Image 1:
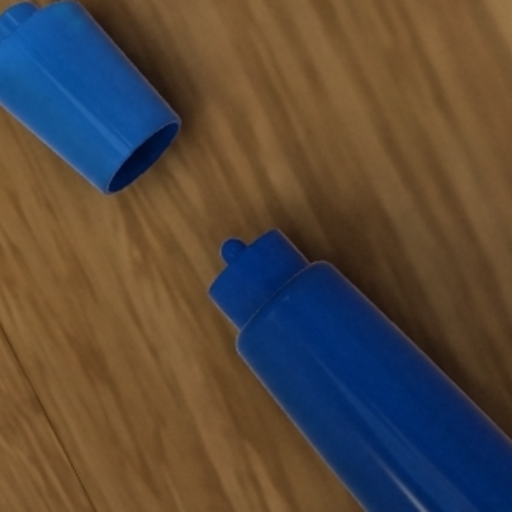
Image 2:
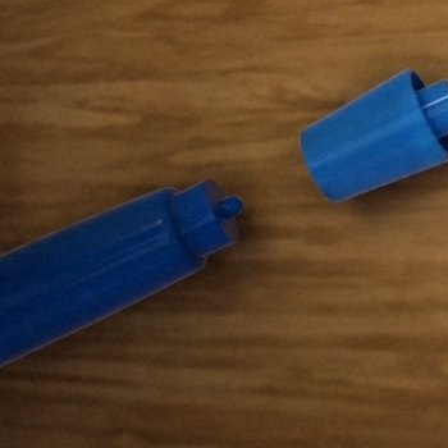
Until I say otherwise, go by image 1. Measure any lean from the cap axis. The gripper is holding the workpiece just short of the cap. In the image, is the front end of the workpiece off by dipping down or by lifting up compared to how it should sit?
up
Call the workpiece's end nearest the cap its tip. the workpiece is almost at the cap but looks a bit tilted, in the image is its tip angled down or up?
its tip is angled up.
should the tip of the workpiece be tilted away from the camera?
no
